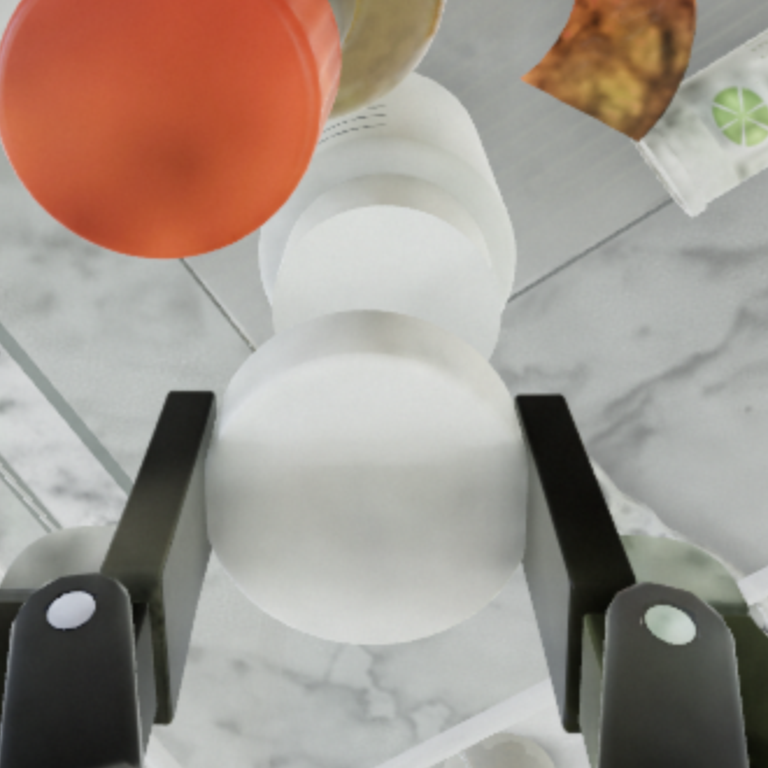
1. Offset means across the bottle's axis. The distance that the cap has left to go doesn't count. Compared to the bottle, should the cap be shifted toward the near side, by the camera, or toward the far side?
Toward the near side, 10.2 mm.
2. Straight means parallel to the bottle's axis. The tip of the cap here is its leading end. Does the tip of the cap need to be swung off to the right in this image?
Yes.
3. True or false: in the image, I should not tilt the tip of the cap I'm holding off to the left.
True
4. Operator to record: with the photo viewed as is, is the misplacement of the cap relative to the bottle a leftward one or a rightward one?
Leftward
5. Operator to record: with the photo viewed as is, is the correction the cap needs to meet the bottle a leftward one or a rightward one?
Rightward
